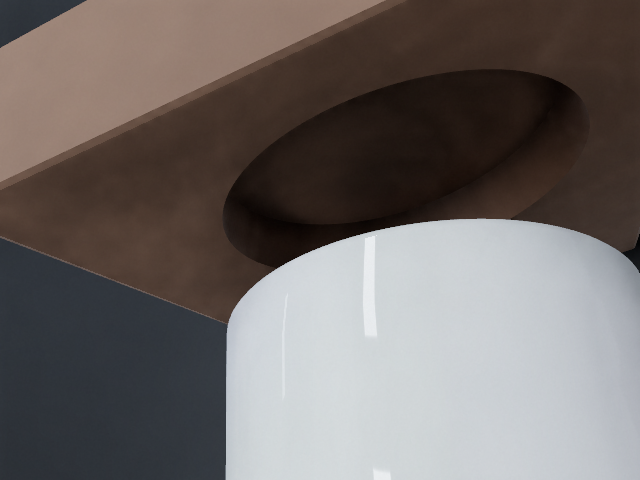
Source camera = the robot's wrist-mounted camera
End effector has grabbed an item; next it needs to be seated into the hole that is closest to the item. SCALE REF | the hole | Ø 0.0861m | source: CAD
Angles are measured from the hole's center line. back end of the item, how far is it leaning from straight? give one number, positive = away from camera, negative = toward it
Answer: -11°

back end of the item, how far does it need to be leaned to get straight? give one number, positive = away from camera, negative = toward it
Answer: +11°

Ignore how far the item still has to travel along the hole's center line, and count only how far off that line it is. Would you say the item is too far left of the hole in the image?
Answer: Yes

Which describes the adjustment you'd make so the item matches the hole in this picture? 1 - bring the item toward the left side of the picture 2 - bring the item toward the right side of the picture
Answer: 2

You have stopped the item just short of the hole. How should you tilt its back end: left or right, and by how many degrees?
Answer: Right, 7°

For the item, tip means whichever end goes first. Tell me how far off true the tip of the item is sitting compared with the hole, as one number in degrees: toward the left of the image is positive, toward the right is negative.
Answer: -7°

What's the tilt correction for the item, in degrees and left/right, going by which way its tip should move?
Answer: 7° left
